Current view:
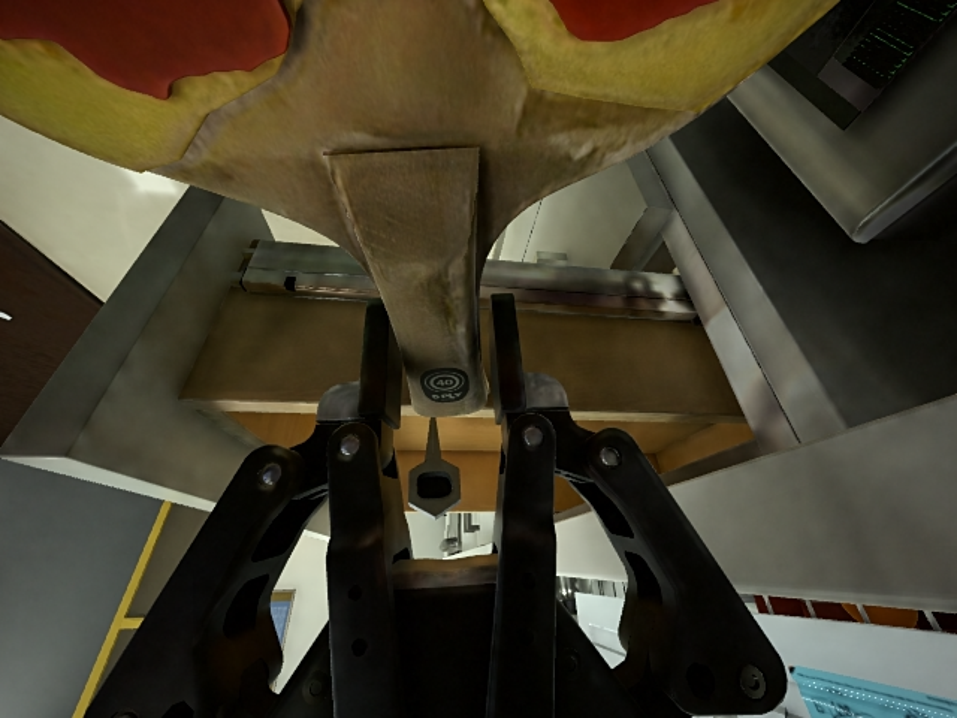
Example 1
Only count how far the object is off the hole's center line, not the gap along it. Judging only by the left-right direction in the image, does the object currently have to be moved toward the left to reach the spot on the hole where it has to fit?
Yes

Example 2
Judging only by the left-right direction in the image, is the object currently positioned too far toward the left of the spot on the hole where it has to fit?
No

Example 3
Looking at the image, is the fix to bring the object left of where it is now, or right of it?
The fix is to bring it left.

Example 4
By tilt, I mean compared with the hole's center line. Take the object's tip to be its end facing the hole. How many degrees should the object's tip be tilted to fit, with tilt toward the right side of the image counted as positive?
-6°

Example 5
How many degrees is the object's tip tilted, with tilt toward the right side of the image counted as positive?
6°

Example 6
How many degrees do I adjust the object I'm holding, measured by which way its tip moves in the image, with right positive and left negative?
-6°
